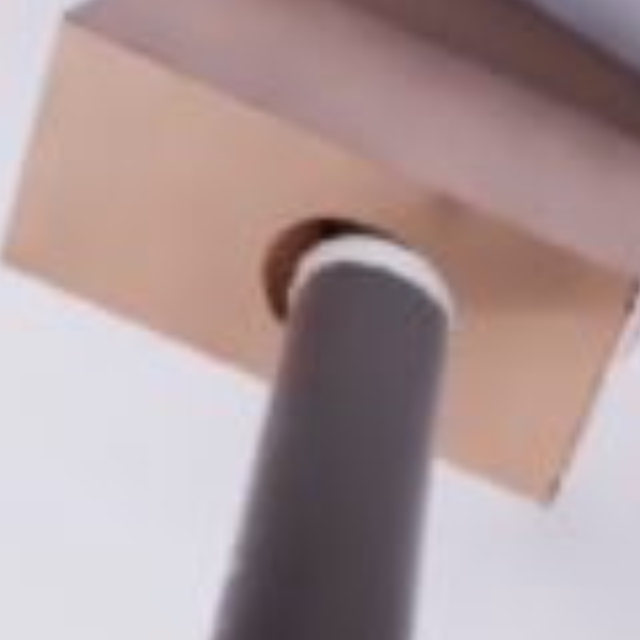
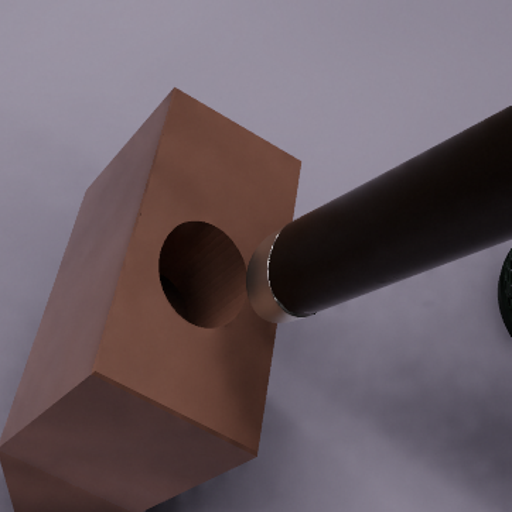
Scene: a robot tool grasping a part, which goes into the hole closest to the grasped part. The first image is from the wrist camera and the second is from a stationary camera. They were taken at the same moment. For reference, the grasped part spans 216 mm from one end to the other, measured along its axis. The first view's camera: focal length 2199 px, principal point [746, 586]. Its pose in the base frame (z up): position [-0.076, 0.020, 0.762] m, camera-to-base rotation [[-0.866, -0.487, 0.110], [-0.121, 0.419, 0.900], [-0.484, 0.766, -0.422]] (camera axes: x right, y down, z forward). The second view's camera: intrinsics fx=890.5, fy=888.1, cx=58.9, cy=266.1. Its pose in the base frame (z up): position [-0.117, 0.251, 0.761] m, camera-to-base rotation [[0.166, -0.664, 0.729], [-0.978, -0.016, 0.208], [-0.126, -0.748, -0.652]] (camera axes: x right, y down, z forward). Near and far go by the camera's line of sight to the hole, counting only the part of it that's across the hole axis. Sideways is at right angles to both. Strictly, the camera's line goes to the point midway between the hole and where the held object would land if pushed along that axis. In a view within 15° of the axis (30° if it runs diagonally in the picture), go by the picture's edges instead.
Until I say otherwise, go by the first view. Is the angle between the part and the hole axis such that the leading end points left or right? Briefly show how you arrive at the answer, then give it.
Leading end at [377, 287]
50 mm back along its center line: [337, 504]
If it were straight, that would be at [232, 465]
The difference has a component of 97.2 px right
At about 9.7 px/mm, that's 97.2 / 9.7 = 10.0 mm
Its rear end leans asin(10.0 / 50) = 12° that way, so its leading end points left
Answer: Left
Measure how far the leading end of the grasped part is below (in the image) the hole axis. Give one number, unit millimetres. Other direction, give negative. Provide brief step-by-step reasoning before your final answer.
Leading end at [377, 287], hole at [357, 300]
Gap along the axis ≈ 11.8 mm
Pushed straight in, it lands at [405, 253]
Its miss has a component of 50.0 px up in the image
Scale that way ≈ 7.63 px/mm
Offset = 50.0 / 7.63 = 6.6 mm
Answer: -6.6
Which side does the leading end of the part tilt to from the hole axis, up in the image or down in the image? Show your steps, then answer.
Leading end at [377, 287]
50 mm back along its center line: [337, 504]
If it were straight, that would be at [232, 465]
The difference has a component of 37.8 px down in the image
At about 9.11 px/mm, that's 37.8 / 9.11 = 4.1 mm
Its rear end leans asin(4.1 / 50) = 5° that way, so its leading end points up in the image
Answer: Up
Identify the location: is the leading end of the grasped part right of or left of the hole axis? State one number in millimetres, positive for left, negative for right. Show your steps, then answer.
Leading end at [377, 287], hole at [357, 300]
Gap along the axis ≈ 11.8 mm
Pushed straight in, it lands at [405, 253]
Its miss has a component of 52.3 px right
Scale that way ≈ 7.79 px/mm
Offset = 52.3 / 7.79 = 6.7 mm
Answer: -6.7
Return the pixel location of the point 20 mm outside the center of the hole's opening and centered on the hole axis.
[306, 361]
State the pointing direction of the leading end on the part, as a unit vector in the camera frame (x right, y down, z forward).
[-0.06, -0.55, 0.84]
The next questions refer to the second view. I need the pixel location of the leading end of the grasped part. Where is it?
[274, 280]
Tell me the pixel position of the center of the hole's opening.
[204, 272]
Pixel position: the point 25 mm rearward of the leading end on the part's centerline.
[362, 240]
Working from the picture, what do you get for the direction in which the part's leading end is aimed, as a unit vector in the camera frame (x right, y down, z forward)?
[-0.36, 0.28, 0.89]
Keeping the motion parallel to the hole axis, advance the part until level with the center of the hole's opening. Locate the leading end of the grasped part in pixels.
[237, 306]
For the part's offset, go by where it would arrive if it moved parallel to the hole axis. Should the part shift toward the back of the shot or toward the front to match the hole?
Toward the front
